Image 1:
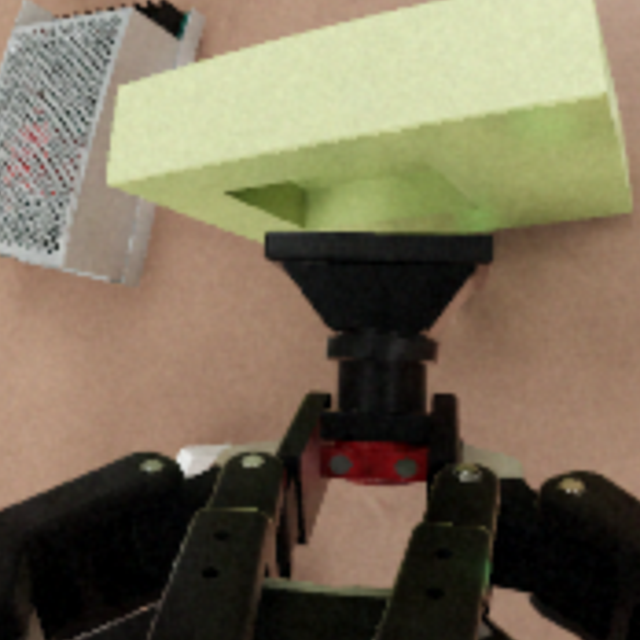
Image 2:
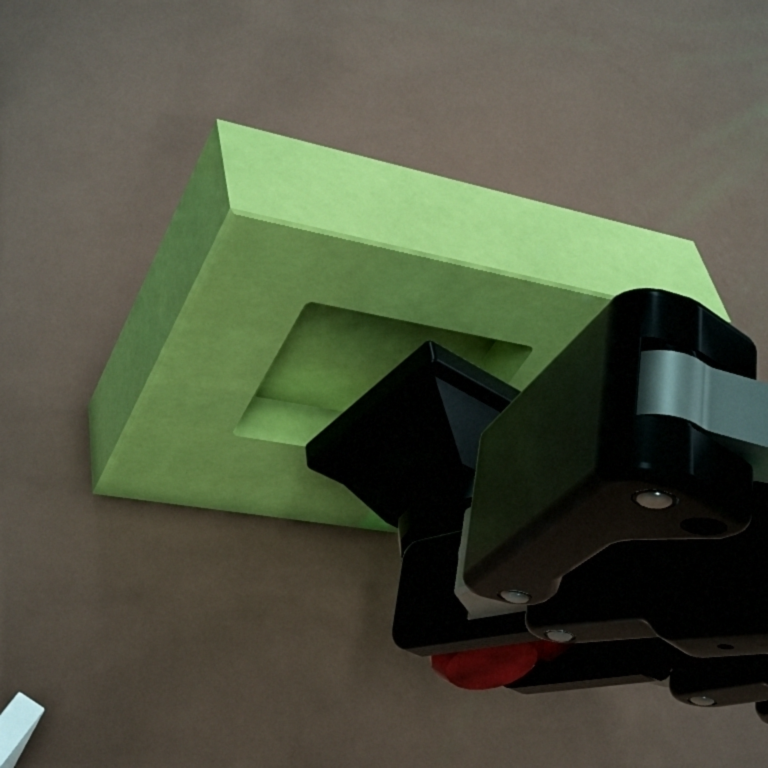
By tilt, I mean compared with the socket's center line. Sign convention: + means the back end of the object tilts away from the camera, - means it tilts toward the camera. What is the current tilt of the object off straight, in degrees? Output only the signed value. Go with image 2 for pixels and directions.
-3

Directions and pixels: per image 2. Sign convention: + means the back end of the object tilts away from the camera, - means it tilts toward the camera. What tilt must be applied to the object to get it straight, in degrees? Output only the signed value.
+3

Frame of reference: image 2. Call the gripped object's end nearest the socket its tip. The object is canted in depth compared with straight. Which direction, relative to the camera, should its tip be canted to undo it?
Toward the camera

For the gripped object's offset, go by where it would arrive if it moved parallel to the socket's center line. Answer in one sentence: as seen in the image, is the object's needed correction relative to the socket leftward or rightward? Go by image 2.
Its needed correction is leftward.

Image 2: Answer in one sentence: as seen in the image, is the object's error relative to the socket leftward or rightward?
Its error is rightward.

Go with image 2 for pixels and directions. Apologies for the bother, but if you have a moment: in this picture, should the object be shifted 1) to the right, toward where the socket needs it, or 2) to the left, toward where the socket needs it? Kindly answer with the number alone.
2

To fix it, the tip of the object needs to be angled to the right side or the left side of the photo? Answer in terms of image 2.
It needs to be angled to the left side.

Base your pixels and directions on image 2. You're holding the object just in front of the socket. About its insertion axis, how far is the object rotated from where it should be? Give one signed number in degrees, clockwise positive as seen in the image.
+17°
